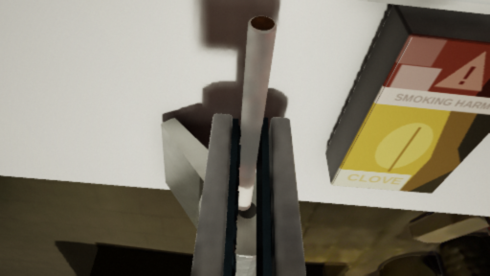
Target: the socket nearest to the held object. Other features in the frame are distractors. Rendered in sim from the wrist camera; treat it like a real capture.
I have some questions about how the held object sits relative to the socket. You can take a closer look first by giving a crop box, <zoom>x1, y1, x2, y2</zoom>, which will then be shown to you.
<zoom>200, 130, 300, 230</zoom>
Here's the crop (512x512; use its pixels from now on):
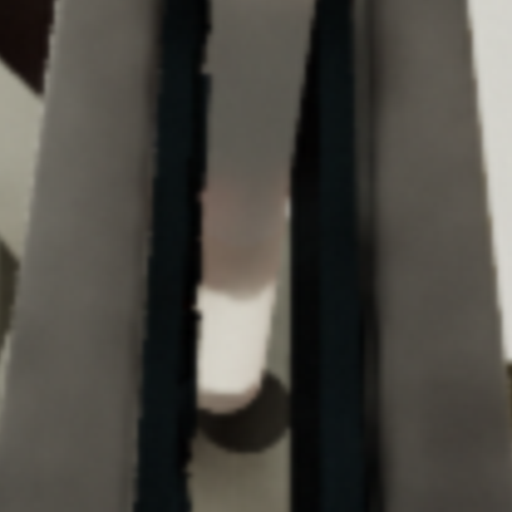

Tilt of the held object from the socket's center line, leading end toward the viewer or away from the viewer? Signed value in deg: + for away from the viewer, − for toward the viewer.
4

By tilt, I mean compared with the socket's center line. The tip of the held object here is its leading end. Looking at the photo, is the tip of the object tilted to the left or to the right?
To the right.

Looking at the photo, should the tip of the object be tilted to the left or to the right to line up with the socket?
To the left.
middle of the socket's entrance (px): (241, 407)
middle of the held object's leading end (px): (220, 377)
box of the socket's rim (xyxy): [190, 362, 292, 453]
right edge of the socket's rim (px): (291, 420)
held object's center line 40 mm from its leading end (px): (252, 90)
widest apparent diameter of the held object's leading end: 82 px
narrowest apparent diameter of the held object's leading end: 73 px
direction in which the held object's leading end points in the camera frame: [-0.06, 0.62, 0.78]
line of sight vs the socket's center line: 31 degrees
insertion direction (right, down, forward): [-0.13, 0.66, 0.74]
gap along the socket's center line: 3 mm
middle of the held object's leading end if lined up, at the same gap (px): (247, 386)
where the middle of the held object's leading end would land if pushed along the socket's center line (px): (215, 398)
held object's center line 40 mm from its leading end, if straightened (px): (294, 68)
